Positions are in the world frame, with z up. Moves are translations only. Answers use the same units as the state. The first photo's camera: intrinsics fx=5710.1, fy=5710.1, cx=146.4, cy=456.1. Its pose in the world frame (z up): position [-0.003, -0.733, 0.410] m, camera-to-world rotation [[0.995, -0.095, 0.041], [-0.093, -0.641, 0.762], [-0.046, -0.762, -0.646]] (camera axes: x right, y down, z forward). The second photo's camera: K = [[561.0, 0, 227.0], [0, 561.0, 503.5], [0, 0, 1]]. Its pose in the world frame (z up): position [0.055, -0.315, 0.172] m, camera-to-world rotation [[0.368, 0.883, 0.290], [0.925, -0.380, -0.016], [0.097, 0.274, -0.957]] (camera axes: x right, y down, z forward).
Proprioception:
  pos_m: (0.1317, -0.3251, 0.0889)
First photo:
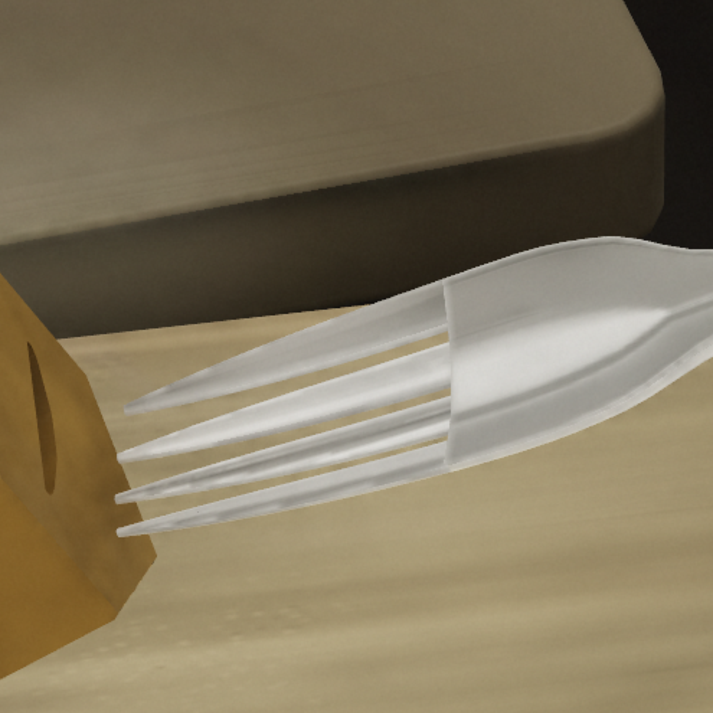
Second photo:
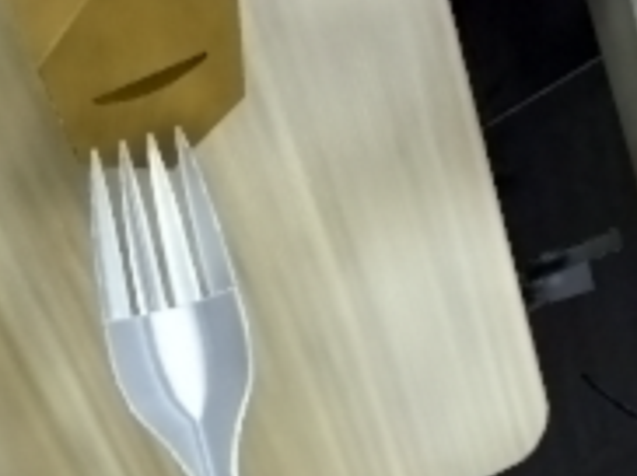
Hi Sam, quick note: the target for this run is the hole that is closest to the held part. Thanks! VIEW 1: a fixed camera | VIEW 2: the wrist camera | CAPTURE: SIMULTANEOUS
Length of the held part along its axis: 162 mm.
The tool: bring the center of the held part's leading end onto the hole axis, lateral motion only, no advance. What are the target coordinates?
(0.1293, -0.3187, 0.0932)
